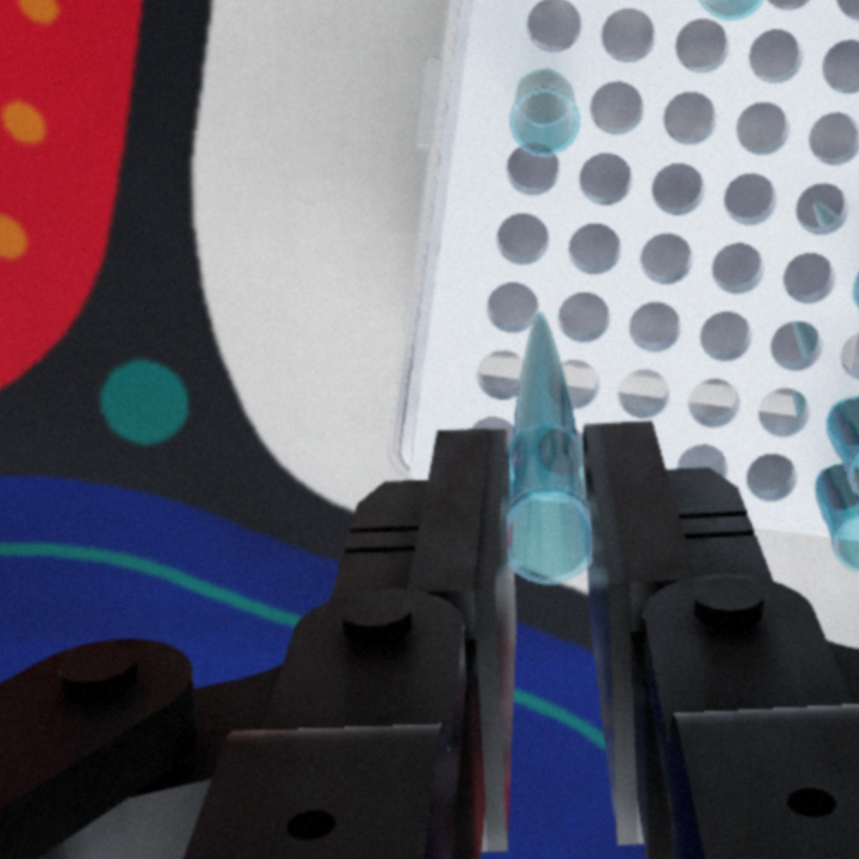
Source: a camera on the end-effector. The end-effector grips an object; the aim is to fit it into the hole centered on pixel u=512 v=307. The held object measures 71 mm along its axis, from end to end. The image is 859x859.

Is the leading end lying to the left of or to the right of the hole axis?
right

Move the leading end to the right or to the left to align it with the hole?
left

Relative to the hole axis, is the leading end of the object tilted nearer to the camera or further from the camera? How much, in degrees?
further, 2 deg

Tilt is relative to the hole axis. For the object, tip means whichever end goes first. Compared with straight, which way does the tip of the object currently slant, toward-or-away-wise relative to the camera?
Away from the camera

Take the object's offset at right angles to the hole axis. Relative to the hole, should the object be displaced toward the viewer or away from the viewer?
Away from the viewer

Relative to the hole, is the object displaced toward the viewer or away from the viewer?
Toward the viewer

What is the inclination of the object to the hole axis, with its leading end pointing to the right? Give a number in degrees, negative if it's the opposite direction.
0

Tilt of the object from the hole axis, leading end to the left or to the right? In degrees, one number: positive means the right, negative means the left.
0
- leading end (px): (539, 317)
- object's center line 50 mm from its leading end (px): (546, 452)
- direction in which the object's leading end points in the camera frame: [-0.02, -0.19, 0.98]
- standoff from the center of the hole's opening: 16.7 mm
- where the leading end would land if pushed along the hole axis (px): (538, 281)
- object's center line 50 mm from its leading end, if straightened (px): (543, 465)
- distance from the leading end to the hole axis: 5.5 mm
